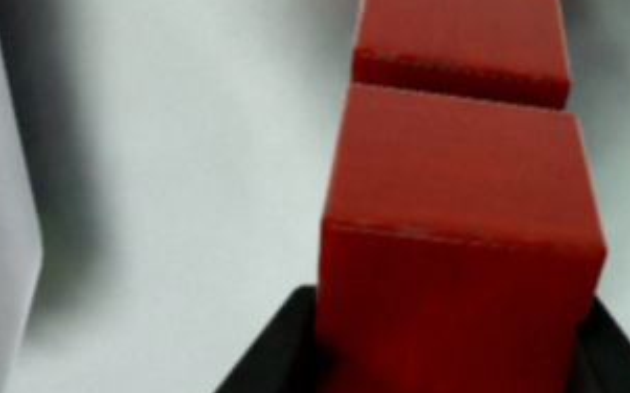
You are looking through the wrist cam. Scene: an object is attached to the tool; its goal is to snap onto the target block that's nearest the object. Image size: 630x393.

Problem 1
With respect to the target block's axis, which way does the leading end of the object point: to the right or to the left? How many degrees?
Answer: 1° left
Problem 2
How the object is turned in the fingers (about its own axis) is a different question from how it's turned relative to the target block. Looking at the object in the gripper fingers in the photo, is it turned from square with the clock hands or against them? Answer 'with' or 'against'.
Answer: with
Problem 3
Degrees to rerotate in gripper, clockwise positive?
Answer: -8°
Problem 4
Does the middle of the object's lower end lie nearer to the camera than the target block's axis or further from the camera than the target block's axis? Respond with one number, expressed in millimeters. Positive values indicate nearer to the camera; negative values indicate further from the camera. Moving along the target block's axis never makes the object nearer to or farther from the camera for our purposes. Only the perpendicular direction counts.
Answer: +0.1
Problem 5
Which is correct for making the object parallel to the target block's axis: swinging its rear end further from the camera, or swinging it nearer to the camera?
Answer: further
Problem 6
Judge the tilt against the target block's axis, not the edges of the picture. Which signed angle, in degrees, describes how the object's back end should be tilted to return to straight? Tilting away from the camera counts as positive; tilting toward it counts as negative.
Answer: +5°
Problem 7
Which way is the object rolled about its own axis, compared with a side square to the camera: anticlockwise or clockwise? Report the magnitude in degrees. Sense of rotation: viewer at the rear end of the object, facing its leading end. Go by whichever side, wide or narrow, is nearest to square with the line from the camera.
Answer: 8° clockwise
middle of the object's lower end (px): [449, 191]
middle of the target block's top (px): [448, 154]
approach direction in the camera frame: [-0.04, -0.69, 0.72]
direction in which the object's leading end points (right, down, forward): [-0.06, -0.63, 0.77]
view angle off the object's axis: 35°
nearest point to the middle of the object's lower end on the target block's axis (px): [447, 191]
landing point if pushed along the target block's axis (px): [450, 154]
